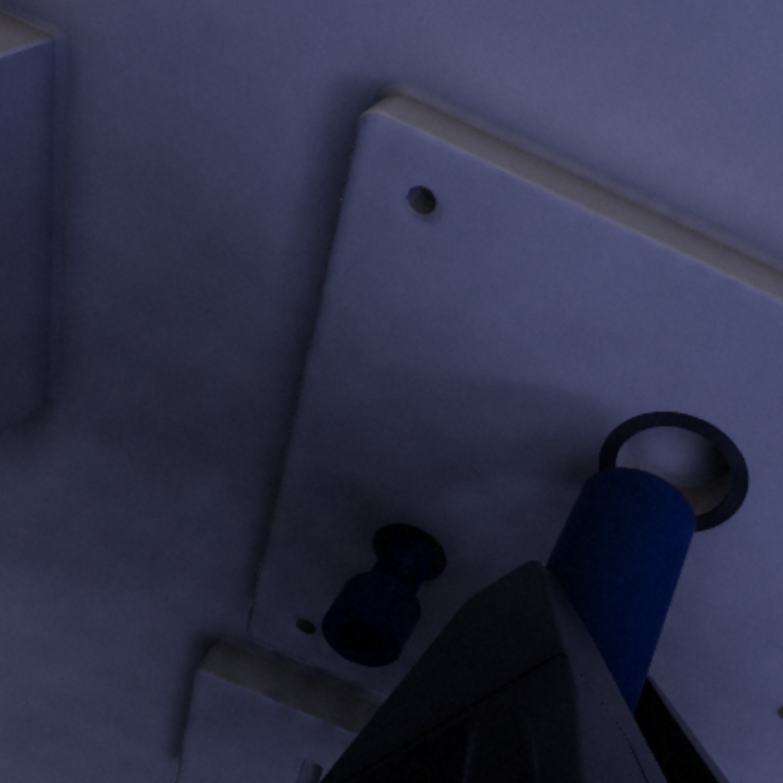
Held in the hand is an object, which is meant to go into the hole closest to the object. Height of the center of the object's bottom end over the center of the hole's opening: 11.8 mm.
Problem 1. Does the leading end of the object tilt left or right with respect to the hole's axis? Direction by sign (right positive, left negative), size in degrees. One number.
4

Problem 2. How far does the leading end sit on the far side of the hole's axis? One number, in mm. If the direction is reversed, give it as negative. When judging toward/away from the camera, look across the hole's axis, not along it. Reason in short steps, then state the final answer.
Leading end at (638, 508), hole at (672, 475)
Gap along the axis ≈ 11.8 mm
Pushed straight in, it lands at (654, 456)
Its miss has a component of 12.9 px closer to the camera
Scale that way ≈ 5.41 px/mm
Offset = 12.9 / 5.41 = 2.4 mm
=> -2.4

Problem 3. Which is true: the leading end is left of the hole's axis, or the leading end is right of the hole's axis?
Left

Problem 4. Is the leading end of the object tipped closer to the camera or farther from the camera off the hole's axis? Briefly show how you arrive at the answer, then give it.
Leading end at (638, 508)
20 mm back along its center line: (590, 629)
If it were straight, that would be at (604, 618)
The difference has a component of 16.8 px farther from the camera
At about 5.78 px/mm, that's 16.8 / 5.78 = 2.9 mm
Its tail end leans asin(2.9 / 20) = 8° that way, so its leading end points closer to the camera
=> Closer

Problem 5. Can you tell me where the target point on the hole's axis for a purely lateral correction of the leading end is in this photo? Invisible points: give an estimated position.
(658, 528)

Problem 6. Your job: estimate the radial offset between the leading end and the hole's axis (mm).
4.0

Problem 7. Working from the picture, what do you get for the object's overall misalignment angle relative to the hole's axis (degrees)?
9
